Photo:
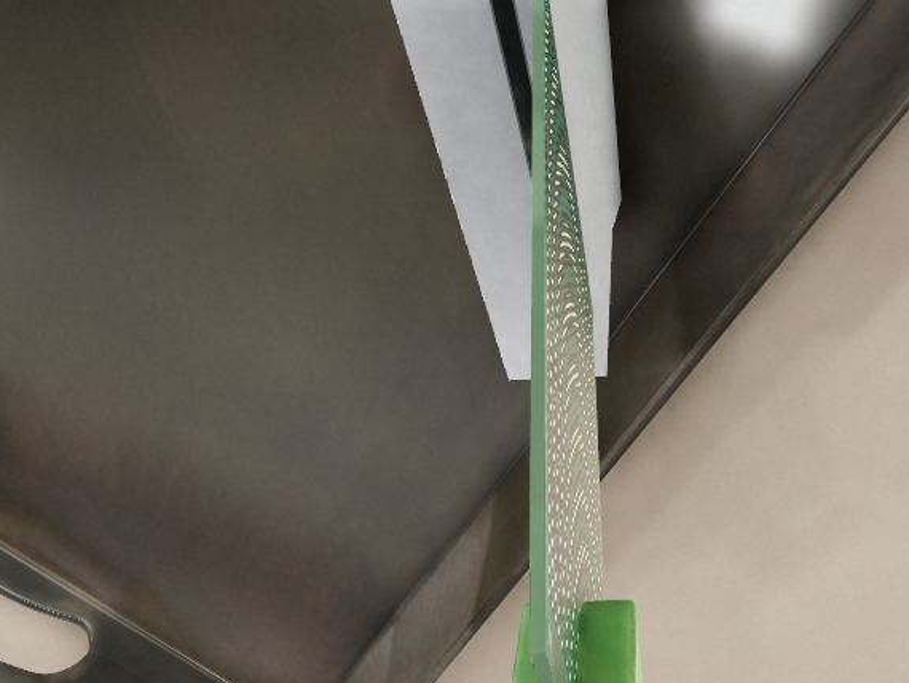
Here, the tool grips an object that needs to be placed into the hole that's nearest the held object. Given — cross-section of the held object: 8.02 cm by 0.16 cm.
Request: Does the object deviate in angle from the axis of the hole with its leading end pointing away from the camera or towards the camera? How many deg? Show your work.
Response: Leading end at [566, 155]
50 mm back along its center line: [571, 362]
If it were straight, that would be at [551, 377]
The difference has a component of 16.0 px towards the camera
At about 3.76 px/mm, that's 16.0 / 3.76 = 4.3 mm
Its back end leans asin(4.3 / 50) = 5° that way, so its leading end points away from the camera
Answer: away, 5 degrees
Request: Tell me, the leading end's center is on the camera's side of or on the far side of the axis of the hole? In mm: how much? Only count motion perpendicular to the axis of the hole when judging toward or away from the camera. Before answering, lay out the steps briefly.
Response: Leading end at [566, 155], hole at [531, 135]
Gap along the axis ≈ 5.0 mm
Pushed straight in, it lands at [568, 136]
Its miss has a component of 2.3 px towards the camera
Scale that way ≈ 4.04 px/mm
Offset = 2.3 / 4.04 = 0.6 mm
Answer: camera's side, 0.6 mm
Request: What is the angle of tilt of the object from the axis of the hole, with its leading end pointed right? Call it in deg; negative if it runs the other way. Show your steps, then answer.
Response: Leading end at [566, 155]
50 mm back along its center line: [571, 362]
If it were straight, that would be at [551, 377]
The difference has a component of 18.7 px right
At about 6.38 px/mm, that's 18.7 / 6.38 = 2.9 mm
Its back end leans asin(2.9 / 50) = 3° that way, so its leading end points left
Answer: -3
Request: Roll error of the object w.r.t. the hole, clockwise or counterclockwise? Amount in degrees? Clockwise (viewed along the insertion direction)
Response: clockwise, 2 degrees
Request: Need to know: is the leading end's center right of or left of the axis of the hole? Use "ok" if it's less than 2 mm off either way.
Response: right
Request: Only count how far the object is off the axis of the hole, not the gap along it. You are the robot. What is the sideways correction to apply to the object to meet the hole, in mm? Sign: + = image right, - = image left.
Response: -6.7 mm
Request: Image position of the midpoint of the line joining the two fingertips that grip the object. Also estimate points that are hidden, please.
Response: [581, 669]
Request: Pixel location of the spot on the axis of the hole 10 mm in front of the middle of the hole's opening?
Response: [528, 174]
